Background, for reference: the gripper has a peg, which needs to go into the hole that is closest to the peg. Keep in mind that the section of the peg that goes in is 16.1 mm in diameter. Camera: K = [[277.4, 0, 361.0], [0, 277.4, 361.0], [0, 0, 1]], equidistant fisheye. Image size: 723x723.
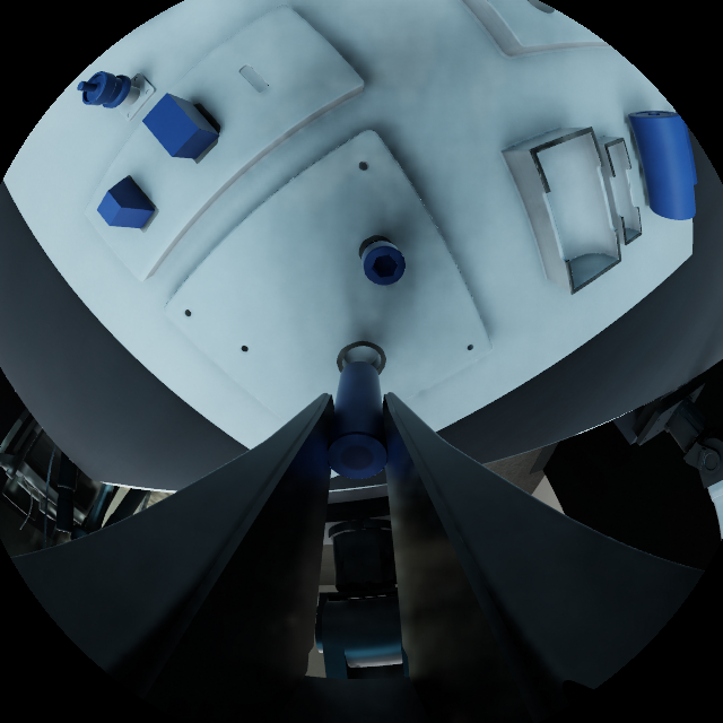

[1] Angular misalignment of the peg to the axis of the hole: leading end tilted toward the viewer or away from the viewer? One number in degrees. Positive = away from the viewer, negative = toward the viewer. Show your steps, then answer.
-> If it were straight, the peg would be seen about 40° from end-on
It's seen about 24° from end-on
Its rear end leans 40 - 24 = 16° toward the viewer, so its leading end points away from the viewer
Answer: 16

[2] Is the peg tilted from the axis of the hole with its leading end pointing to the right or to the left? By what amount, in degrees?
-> right, 3 degrees

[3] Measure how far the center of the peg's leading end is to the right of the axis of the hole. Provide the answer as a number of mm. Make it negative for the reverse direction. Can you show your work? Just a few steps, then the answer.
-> Leading end at (359, 379), hole at (361, 362)
Gap along the axis ≈ 11.9 mm
Pushed straight in, it lands at (357, 362)
Its miss has a component of 4.3 px to the left
Scale that way ≈ 2.25 px/mm
Offset = 4.3 / 2.25 = 1.9 mm
Answer: -1.9

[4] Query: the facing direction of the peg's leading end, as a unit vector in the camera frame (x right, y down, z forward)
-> [0.00, -0.34, 0.94]

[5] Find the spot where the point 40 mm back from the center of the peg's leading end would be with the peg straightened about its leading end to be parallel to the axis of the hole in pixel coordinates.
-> (368, 461)
